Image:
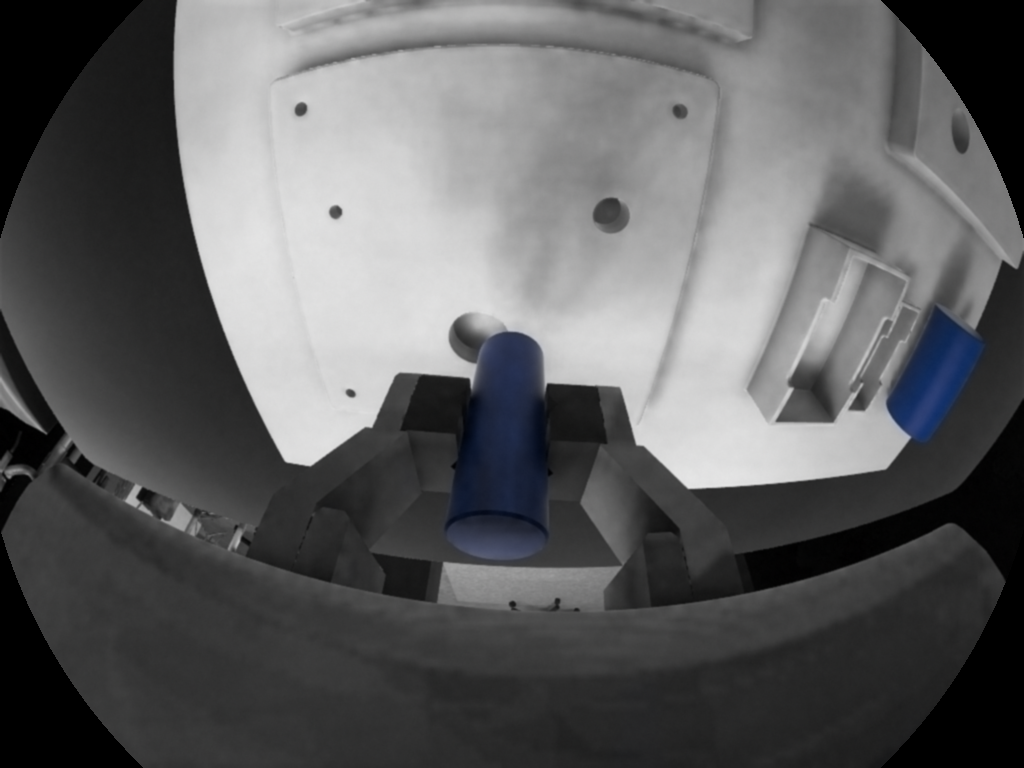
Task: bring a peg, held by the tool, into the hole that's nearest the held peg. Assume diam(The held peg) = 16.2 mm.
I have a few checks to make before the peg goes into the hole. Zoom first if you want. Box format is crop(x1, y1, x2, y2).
crop(310, 220, 710, 620)
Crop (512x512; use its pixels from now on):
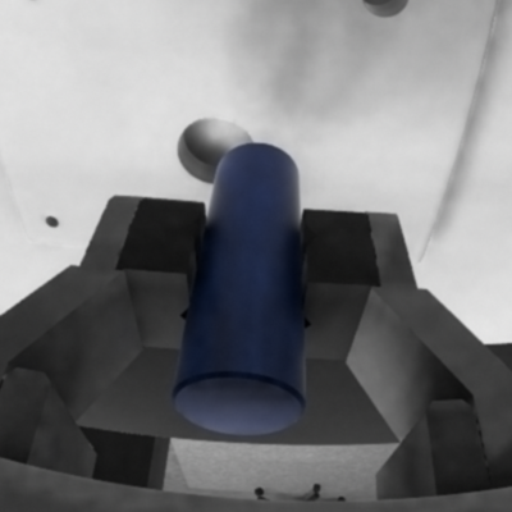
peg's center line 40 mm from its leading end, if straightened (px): (246, 350)
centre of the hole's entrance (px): (216, 152)
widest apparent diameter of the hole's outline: 78 px
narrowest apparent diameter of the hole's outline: 66 px
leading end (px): (257, 177)
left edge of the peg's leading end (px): (216, 171)
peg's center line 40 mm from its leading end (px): (242, 350)
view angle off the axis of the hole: 32.2°
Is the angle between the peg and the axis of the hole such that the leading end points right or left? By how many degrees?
right, 0.6°
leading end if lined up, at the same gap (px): (209, 185)
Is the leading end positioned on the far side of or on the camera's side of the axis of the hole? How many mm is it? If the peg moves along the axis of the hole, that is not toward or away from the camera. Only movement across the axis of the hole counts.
camera's side, 4 mm
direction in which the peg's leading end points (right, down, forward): [0.05, -0.62, 0.78]
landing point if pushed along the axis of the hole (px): (259, 144)
